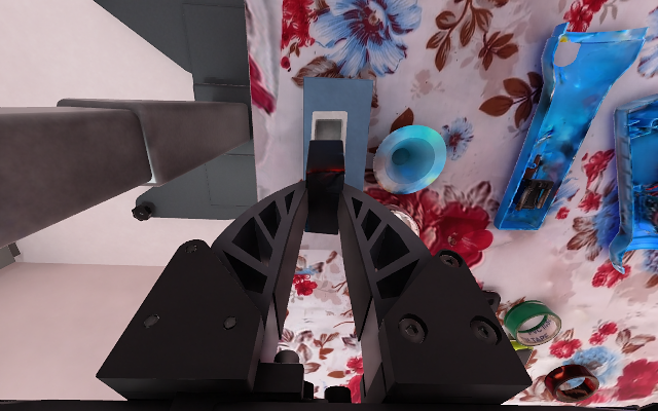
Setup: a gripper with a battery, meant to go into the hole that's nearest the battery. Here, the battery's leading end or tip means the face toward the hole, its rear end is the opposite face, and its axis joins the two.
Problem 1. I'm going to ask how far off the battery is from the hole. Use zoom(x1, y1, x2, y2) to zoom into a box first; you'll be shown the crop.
zoom(260, 80, 400, 220)
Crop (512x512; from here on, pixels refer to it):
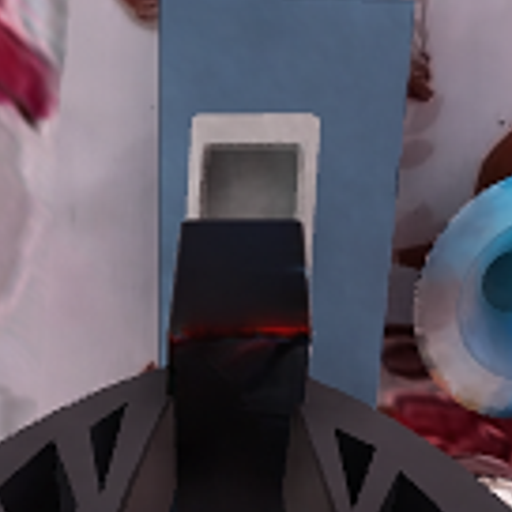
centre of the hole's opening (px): (244, 267)
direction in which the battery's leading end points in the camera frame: [0.00, -0.69, 0.72]
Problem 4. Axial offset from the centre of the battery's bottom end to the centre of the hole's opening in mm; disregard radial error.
Can't tell exactly from nearly end-on: about 26 to 44 mm. A side view would help.
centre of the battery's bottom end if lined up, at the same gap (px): (248, 316)
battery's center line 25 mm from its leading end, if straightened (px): (232, 396)
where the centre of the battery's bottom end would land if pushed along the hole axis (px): (231, 289)
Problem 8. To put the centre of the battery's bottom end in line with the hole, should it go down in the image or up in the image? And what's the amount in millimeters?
up, 4.2 mm
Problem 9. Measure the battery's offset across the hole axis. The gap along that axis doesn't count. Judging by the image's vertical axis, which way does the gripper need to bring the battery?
Up
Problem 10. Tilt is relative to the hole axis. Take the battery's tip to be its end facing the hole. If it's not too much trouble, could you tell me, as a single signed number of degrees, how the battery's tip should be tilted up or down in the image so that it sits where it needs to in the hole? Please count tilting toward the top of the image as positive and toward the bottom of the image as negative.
-22°
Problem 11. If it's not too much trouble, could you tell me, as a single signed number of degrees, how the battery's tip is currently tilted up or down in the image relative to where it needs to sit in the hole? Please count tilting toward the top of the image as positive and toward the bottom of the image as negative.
+22°
